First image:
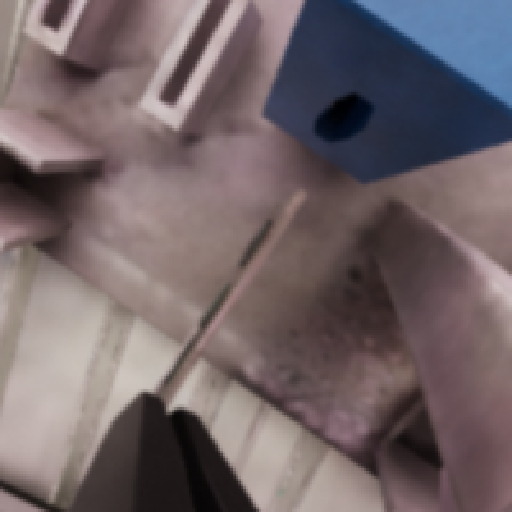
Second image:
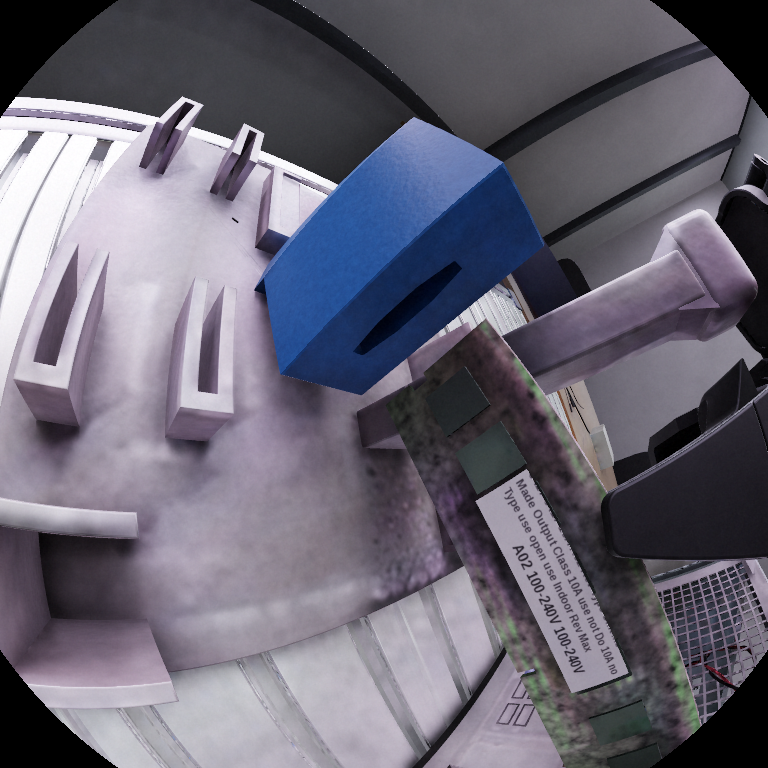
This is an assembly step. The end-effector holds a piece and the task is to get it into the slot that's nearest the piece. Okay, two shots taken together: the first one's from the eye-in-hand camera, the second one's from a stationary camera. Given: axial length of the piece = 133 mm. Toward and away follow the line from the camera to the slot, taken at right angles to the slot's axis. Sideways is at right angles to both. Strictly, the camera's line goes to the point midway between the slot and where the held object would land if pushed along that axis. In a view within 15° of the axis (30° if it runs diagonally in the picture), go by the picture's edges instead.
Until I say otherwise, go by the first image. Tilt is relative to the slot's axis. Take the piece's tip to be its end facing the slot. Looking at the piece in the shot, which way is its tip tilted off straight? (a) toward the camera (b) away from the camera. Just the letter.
b
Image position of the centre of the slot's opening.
(339, 122)
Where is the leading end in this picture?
(288, 200)
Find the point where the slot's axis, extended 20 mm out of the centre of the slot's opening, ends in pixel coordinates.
(280, 210)
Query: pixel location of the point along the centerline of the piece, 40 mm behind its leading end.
(178, 368)
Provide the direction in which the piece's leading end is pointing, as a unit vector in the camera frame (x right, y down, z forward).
[0.54, -0.84, -0.07]
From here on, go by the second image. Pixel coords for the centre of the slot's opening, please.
(405, 311)
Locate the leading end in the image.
(434, 364)
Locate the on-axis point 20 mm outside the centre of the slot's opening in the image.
(439, 372)
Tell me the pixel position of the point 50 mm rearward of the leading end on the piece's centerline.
(551, 569)
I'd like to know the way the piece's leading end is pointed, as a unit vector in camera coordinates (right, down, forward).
[-0.38, -0.77, 0.51]
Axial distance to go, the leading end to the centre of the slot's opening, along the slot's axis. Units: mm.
17.5 mm
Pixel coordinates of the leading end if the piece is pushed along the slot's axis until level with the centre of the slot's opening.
(405, 312)
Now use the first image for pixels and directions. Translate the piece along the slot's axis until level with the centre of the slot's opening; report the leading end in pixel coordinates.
(340, 123)
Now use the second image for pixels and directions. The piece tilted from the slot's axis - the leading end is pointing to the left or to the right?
Left
